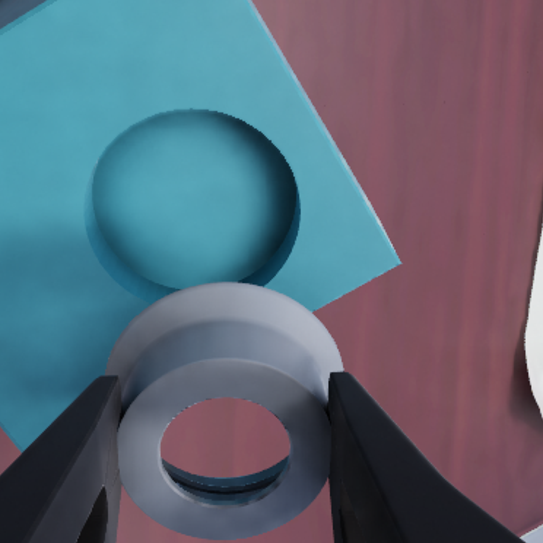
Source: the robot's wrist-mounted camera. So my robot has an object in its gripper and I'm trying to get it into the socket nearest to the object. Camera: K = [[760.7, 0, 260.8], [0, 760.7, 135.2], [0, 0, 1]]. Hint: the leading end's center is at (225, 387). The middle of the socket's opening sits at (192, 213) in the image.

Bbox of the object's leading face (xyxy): [105, 281, 343, 484]
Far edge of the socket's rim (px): (188, 311)
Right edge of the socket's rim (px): (300, 219)
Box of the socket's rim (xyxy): [83, 108, 300, 311]
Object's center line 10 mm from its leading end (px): (225, 429)
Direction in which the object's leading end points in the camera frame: [-0.05, -0.31, 0.95]
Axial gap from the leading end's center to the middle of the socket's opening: 28.1 mm
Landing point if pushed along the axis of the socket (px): (225, 303)
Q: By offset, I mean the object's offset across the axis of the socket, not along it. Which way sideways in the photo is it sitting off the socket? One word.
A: right
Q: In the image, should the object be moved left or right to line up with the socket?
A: Left
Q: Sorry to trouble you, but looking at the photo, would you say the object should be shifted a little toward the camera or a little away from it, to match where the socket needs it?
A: toward
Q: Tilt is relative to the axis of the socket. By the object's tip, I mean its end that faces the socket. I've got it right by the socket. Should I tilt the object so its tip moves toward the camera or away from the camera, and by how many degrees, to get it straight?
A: Tip away from the camera, 2°
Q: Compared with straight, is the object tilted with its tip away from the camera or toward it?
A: It's tilted with its tip toward the camera.
